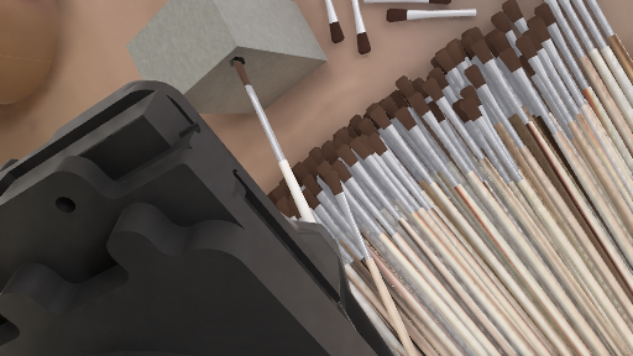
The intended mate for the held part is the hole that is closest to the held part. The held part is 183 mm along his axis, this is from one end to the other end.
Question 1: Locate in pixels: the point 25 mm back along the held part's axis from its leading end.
(264, 122)

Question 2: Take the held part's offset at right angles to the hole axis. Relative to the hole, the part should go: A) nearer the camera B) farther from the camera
B

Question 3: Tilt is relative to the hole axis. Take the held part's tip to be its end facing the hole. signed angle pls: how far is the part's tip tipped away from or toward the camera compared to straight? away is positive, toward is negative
-4°

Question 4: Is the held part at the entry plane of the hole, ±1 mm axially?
no

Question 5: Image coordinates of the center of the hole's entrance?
(237, 62)

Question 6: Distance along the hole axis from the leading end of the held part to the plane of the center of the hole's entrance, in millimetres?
4.2 mm

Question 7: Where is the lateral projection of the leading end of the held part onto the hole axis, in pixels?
(242, 71)

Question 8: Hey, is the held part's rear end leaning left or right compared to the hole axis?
left

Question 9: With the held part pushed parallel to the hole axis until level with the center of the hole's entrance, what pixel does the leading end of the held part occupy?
(232, 52)

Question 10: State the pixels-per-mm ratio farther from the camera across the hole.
1.0
